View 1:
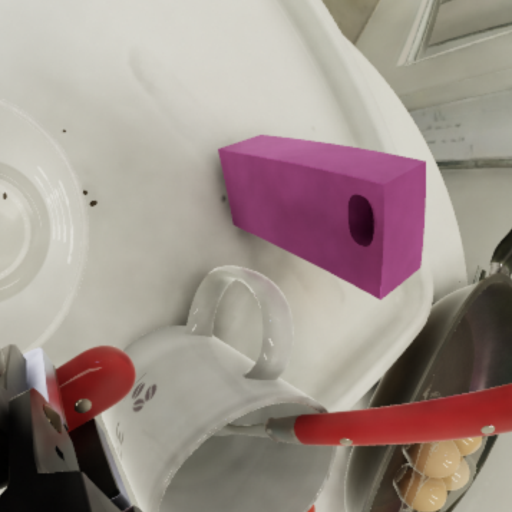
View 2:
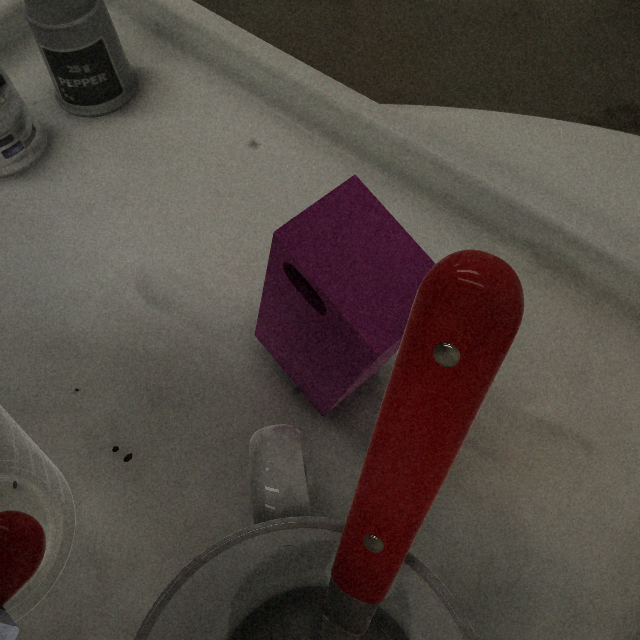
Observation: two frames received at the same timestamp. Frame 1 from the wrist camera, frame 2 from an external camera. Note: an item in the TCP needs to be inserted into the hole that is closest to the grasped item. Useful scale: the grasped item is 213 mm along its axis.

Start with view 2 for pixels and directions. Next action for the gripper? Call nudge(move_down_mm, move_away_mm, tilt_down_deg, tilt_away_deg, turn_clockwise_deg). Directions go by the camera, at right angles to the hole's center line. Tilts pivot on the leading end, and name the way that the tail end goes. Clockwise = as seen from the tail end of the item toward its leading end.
nudge(-5.5, 1.4, -8, 5, 0)
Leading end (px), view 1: (130, 358)
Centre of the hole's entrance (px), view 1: (360, 221)
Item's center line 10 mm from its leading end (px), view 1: (99, 379)
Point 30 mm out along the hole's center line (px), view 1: (302, 254)
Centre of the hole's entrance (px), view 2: (304, 288)
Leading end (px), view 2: (35, 519)
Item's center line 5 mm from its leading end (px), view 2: (19, 535)
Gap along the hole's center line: 9.0 cm
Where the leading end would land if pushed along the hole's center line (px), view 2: (317, 303)
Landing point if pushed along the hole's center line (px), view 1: (361, 235)
